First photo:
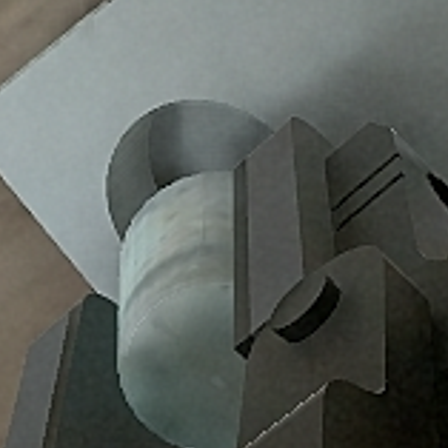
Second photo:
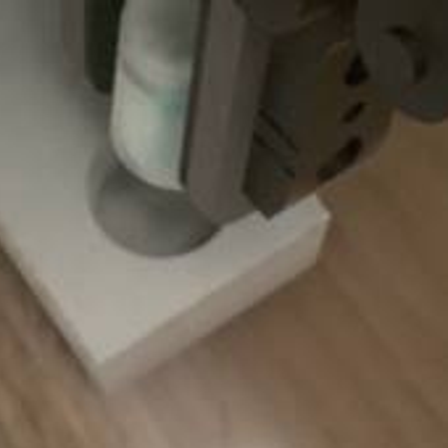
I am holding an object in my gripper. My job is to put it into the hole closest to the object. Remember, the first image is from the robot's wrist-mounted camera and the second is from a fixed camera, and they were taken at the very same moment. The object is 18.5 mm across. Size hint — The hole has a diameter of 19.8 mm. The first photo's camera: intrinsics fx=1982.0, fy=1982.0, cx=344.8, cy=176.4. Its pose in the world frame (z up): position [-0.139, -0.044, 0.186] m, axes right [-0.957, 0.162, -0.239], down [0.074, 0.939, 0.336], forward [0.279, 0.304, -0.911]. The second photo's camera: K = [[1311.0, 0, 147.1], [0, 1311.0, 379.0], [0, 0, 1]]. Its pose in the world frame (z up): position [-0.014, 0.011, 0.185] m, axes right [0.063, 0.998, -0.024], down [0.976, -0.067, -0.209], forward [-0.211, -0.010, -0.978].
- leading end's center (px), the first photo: [224, 267]
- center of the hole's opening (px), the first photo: [206, 201]
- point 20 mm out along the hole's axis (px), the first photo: [134, 283]
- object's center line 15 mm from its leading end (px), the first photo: [220, 341]
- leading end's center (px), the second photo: [184, 130]
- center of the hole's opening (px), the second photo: [160, 186]
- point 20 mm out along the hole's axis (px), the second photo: [158, 125]
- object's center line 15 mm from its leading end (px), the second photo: [190, 48]
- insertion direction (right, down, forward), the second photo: [0.02, 0.21, 0.98]
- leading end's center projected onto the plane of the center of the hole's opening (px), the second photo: [184, 156]
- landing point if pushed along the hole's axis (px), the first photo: [252, 232]
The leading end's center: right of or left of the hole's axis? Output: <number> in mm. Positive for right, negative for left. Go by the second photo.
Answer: +3.2
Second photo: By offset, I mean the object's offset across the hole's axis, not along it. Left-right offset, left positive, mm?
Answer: -3.2 mm
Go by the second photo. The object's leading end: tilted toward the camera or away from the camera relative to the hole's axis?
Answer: toward
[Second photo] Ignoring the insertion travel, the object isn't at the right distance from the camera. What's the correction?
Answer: Bring it closer to the camera.
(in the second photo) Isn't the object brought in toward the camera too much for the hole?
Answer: No
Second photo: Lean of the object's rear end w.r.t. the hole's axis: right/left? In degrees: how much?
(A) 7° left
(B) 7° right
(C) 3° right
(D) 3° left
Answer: C
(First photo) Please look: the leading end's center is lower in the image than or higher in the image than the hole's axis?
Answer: lower
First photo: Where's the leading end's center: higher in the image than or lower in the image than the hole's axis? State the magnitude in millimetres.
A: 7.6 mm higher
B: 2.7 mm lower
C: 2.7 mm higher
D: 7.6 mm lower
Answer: B
